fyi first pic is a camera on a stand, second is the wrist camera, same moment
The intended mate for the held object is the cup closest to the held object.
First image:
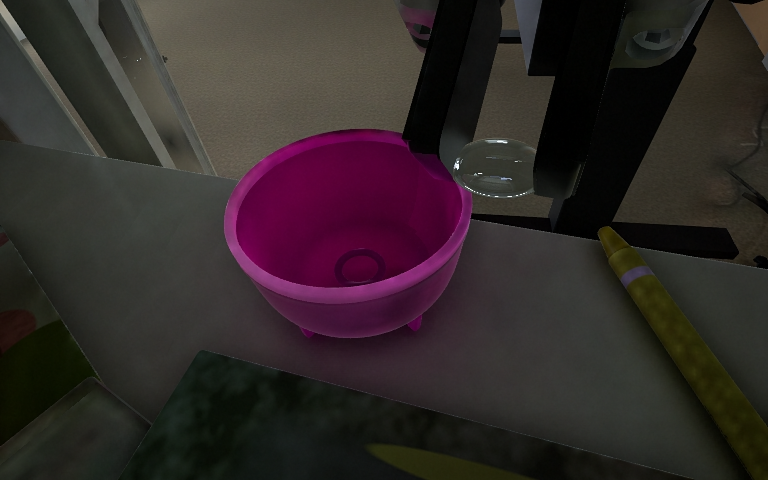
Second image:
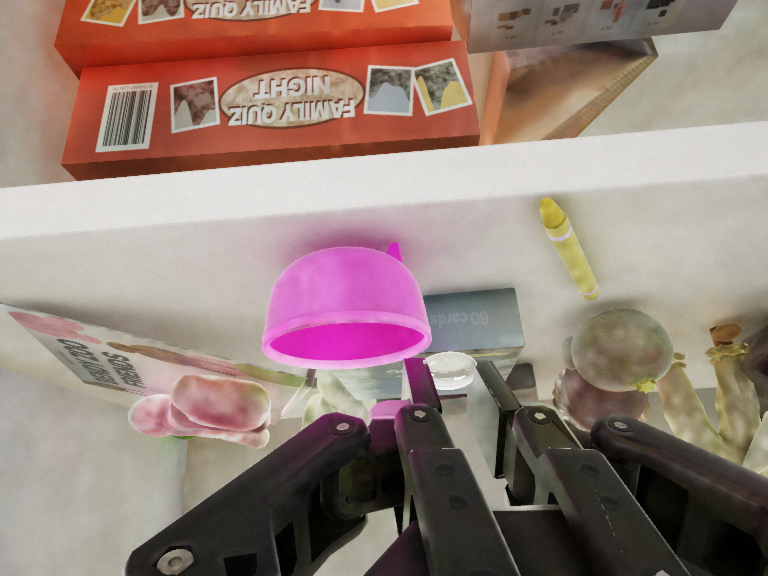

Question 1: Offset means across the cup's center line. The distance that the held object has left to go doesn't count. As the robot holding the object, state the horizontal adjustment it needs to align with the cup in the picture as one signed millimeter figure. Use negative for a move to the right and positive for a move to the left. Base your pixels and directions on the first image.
+33.0 mm
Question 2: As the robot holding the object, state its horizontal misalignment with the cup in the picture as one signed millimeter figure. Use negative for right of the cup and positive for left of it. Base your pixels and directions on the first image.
-33.0 mm
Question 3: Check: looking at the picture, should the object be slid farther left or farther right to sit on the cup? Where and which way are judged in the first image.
Farther left
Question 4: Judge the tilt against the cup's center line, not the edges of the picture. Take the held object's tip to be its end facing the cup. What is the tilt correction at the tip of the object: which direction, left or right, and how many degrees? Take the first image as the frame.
Right, 2°
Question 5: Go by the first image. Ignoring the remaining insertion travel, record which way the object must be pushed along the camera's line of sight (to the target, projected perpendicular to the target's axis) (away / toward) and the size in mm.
Away, 6.7 mm
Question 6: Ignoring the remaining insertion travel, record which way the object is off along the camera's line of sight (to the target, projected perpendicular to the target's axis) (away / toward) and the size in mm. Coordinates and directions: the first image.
Toward, 6.7 mm
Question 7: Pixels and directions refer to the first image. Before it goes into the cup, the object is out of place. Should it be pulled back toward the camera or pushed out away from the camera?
Pushed out
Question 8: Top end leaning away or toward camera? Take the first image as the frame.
away
